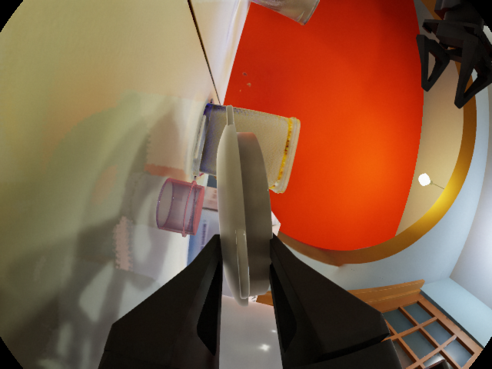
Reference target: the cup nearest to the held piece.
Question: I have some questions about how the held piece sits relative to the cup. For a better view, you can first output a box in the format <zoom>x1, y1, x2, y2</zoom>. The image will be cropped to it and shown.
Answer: <zoom>80, 110, 320, 350</zoom>
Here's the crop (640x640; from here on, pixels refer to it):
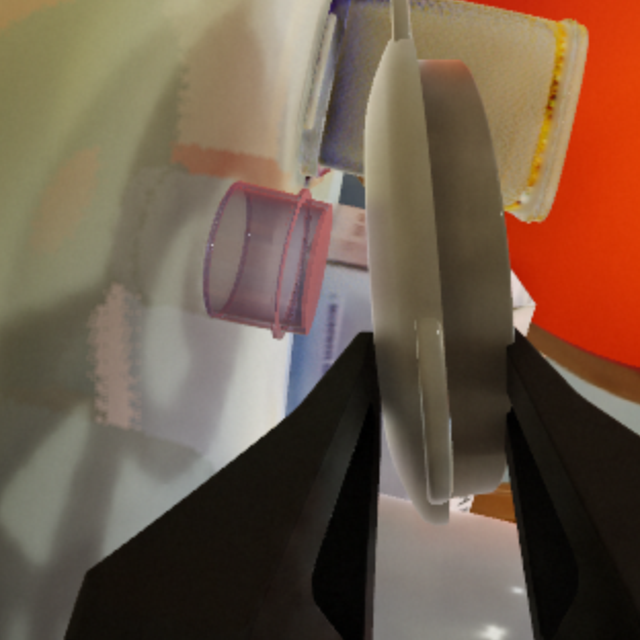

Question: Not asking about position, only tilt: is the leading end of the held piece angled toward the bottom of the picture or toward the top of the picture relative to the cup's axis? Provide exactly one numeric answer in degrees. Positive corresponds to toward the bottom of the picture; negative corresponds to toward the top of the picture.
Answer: +14

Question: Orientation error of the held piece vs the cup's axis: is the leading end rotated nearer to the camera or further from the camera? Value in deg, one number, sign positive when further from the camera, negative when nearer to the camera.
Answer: +3

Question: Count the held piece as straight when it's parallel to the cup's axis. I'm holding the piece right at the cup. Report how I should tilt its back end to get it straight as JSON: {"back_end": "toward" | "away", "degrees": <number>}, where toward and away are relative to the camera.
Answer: {"back_end": "away", "degrees": 3}

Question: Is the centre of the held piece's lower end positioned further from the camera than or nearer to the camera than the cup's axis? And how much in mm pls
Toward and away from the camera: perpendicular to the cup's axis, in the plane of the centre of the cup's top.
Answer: Can't tell exactly from this view: probably between 16.0 mm nearer and 11.0 mm further. I'd look again from closer, or from another side.

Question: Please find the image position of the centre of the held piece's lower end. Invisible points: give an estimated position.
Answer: (378, 282)

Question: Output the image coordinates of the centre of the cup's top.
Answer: (319, 269)

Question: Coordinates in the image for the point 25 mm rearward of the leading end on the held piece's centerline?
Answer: (463, 276)

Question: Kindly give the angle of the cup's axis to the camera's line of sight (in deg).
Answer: 85 degrees

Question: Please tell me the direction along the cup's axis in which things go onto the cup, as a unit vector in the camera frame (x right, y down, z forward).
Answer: [-0.98, -0.19, -0.11]

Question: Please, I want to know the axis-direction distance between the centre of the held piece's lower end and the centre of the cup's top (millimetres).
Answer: 18.0 mm

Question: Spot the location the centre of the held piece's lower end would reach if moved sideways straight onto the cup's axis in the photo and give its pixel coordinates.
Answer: (378, 281)

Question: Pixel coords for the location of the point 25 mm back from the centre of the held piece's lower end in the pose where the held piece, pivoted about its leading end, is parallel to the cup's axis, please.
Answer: (461, 297)

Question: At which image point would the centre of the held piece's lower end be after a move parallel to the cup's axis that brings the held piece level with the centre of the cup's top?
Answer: (317, 271)
